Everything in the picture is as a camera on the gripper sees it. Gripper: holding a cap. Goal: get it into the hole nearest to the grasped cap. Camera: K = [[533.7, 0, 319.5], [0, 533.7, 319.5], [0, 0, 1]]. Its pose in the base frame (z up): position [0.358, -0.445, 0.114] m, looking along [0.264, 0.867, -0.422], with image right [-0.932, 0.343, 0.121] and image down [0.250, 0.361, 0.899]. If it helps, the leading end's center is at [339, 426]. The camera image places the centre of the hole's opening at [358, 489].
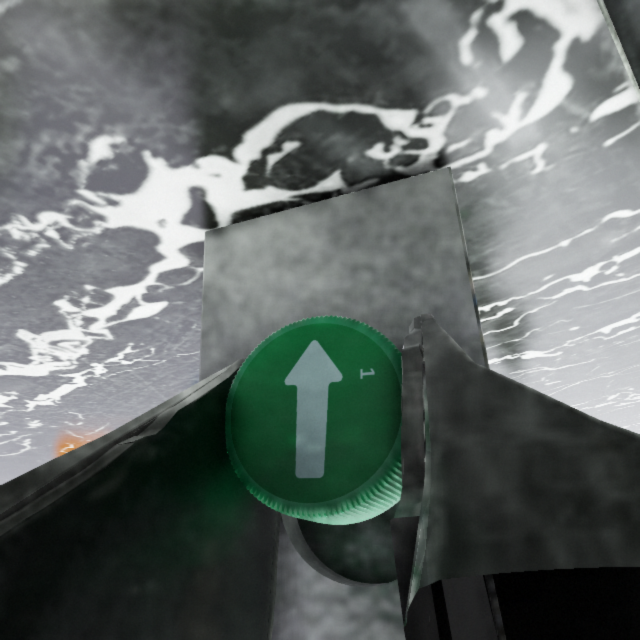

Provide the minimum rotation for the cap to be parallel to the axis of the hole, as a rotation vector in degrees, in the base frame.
[-1, 0, 1]

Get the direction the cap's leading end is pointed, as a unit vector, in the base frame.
[0.01, 1.00, 0.03]

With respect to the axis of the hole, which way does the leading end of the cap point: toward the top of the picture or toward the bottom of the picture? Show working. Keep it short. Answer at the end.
Leading end at [339, 426]
10 mm back along its center line: [318, 412]
If it were straight, that would be at [318, 414]
The difference has a component of 2.0 px toward the top of the picture
At about 6.91 px/mm, that's 2.0 / 6.91 = 0.3 mm
Its tail end leans asin(0.3 / 10) = 2° that way, so its leading end points toward the bottom of the picture
Final answer: down

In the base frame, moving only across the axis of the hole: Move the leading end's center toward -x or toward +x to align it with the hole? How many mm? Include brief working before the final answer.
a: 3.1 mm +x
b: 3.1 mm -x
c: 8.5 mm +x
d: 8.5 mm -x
Move toward the bottom of the picture ≈ 8.3 mm, along [0.54, 0.00, 0.84]
Move further from the camera ≈ -1.7 mm, along [0.84, 0.00, -0.54]
x: 8.3 × 0.54 + -1.7 × 0.84 = 3.1 mm
Final answer: a

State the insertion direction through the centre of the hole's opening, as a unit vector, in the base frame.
[0.00, 1.00, 0.00]

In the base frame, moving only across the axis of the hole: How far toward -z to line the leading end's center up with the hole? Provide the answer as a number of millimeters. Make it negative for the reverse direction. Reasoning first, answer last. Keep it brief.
Move toward the bottom of the picture ≈ 8.3 mm, along [0.54, 0.00, 0.84]
Move further from the camera ≈ -1.7 mm, along [0.84, 0.00, -0.54]
z: 8.3 × 0.84 + -1.7 × -0.54 = 7.9 mm
Final answer: -7.9

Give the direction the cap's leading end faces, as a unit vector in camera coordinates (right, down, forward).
[0.33, 0.39, 0.86]

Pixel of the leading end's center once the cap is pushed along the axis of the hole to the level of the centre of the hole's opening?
[367, 443]
